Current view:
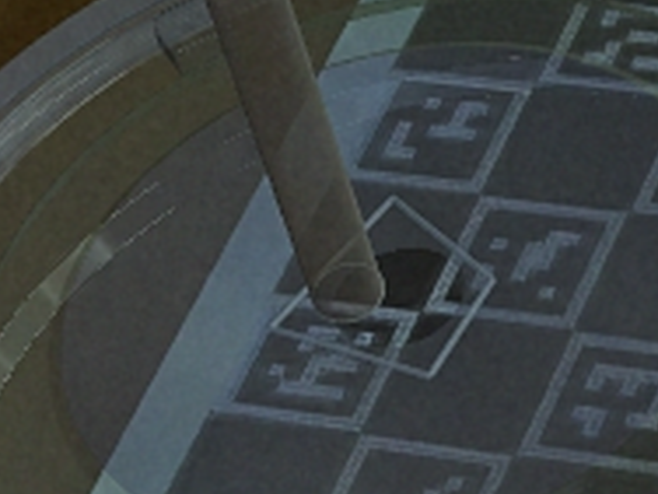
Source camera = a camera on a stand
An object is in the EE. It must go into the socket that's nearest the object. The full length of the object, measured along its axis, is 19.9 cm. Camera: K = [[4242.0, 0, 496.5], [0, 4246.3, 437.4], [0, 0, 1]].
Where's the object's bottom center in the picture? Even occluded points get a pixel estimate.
[348, 293]
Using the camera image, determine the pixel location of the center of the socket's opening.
[381, 286]
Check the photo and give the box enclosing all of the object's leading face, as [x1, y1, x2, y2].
[311, 262, 385, 324]
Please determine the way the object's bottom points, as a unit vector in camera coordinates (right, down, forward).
[0.17, 0.56, 0.81]
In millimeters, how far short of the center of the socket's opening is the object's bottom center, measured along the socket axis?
4.2 mm
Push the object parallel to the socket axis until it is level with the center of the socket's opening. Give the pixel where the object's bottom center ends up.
[360, 329]
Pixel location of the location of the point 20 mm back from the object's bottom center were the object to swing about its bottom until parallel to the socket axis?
[288, 115]
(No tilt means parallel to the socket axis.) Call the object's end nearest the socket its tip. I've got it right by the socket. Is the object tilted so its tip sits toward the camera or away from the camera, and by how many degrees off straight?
Tip away from the camera, 7°
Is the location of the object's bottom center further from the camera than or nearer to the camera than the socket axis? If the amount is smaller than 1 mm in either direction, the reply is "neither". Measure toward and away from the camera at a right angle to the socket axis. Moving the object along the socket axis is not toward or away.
Nearer
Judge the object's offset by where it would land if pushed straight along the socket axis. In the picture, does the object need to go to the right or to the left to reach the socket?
It needs to go to the right.
